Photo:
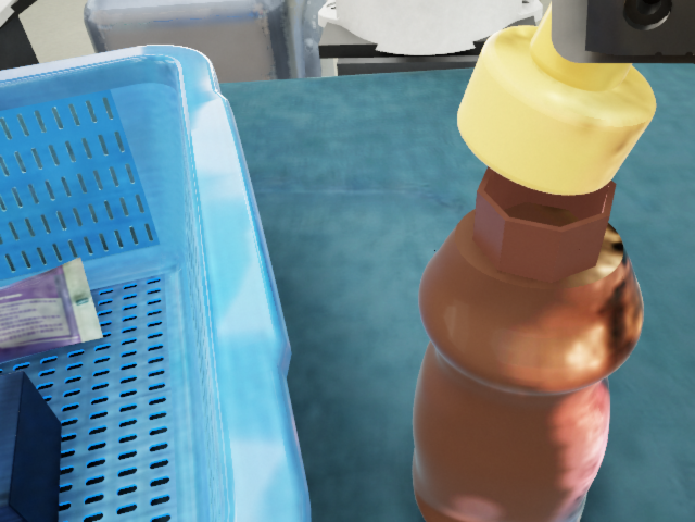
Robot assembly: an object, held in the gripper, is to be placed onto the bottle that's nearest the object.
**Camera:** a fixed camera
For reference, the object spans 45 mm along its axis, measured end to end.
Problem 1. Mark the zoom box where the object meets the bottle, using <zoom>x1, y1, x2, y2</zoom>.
<zoom>395, 0, 695, 300</zoom>
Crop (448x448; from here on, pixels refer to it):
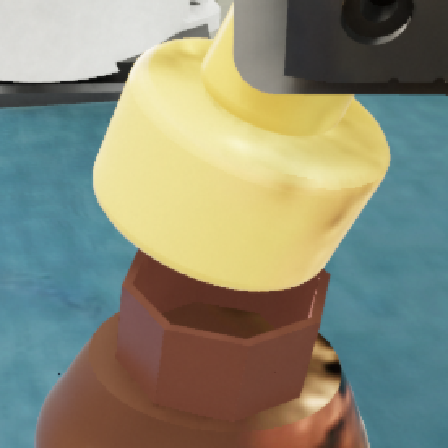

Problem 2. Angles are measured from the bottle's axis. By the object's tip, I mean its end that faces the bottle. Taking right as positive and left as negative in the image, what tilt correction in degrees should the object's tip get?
17°

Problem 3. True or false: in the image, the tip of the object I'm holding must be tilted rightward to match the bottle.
True

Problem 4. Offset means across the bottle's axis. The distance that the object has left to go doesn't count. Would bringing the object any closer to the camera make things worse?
No

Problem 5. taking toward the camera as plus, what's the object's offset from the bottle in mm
-3.7 mm

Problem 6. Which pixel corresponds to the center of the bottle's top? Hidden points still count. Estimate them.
[226, 279]

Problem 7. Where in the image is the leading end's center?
[206, 214]

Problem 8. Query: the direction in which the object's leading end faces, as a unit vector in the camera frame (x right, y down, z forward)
[-0.20, 0.67, 0.72]

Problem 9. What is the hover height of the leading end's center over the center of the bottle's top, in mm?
8.3 mm

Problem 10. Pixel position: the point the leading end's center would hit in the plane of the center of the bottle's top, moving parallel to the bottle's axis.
[199, 261]

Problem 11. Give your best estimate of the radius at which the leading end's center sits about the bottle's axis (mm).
5.7 mm
